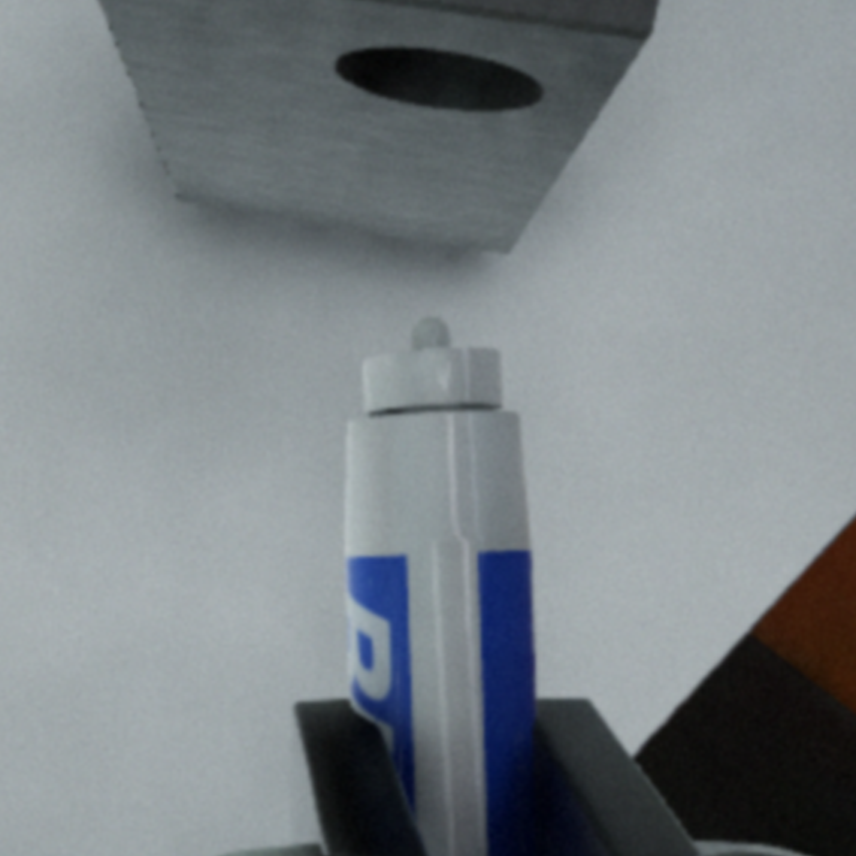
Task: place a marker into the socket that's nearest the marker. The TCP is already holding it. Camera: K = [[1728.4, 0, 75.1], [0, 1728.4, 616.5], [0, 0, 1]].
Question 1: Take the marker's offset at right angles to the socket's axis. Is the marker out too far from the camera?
Yes

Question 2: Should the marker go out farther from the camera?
No

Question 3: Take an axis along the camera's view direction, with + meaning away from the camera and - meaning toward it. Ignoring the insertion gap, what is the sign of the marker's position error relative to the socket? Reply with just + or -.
+

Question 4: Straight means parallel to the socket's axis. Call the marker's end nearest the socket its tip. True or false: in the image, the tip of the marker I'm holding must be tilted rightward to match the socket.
True

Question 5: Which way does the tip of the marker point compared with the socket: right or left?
Left

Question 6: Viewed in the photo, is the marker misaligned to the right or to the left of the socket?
Right

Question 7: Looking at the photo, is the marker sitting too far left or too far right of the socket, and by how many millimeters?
Too far right, 3.4 mm

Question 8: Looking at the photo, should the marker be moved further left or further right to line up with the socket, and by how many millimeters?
Further left, 3.4 mm
